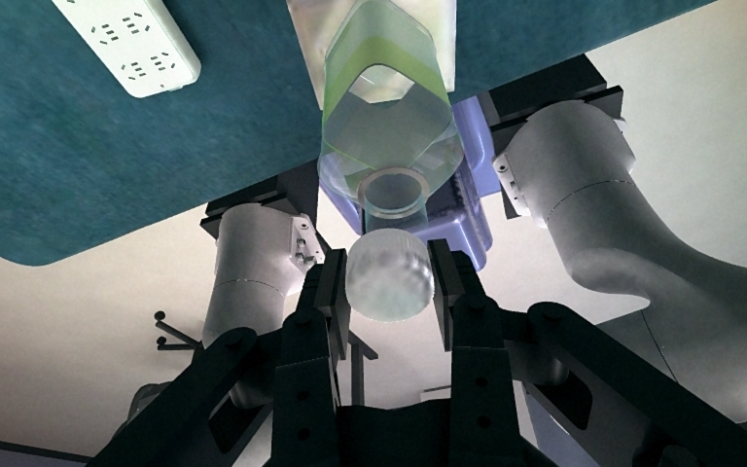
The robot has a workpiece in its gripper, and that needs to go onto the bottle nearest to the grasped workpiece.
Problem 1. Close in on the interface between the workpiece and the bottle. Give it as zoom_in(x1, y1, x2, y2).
zoom_in(270, 150, 500, 380)
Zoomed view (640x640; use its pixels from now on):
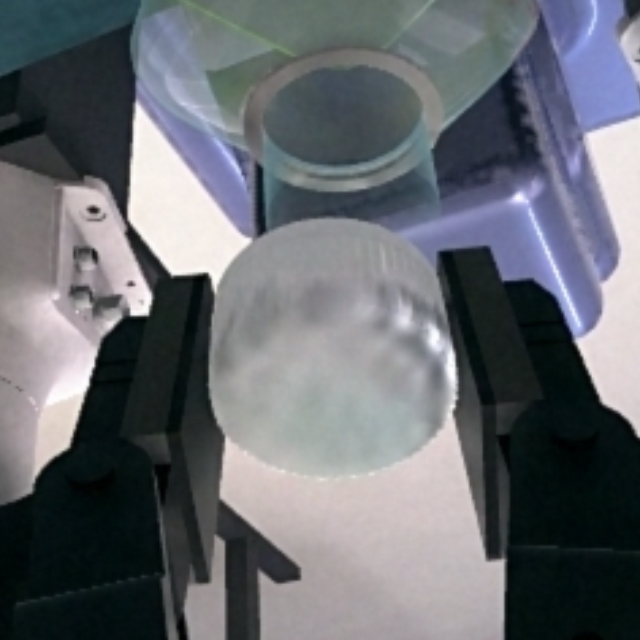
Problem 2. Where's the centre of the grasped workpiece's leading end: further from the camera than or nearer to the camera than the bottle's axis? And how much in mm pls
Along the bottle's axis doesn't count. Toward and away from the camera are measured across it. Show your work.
Leading end at x=328, y=310, bottle at x=343, y=126
Gap along the axis ≈ 35.1 mm
Pushed straight on, it lands at x=313, y=131
Its miss has a component of 2.2 px further from the camera
Scale that way ≈ 4.41 px/mm
Offset = 2.2 / 4.41 = 0.5 mm
=> 0.5 mm further
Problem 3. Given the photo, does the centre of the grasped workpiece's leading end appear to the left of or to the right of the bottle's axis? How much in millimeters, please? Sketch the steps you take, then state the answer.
Leading end at x=328, y=310, bottle at x=343, y=126
Gap along the axis ≈ 35.1 mm
Pushed straight on, it lands at x=313, y=131
Its miss has a component of 29.8 px to the left
Scale that way ≈ 6.29 px/mm
Offset = 29.8 / 6.29 = 4.7 mm
=> 4.7 mm left
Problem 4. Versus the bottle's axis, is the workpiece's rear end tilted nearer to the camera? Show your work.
If it were straight, the workpiece would be seen about 55° from end-on
It's seen about 39° from end-on
Its rear end leans 55 - 39 = 16° nearer to the camera, so its leading end points further from the camera
=> yes
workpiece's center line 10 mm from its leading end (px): x=331, y=358
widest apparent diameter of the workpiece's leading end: 229 px
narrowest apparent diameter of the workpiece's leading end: 177 px
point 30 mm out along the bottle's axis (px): x=359, y=276
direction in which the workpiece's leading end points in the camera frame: [-0.01, -0.58, 0.82]
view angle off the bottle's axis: 45°
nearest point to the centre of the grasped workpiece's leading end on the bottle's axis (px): x=362, y=305
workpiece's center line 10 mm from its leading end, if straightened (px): x=333, y=371
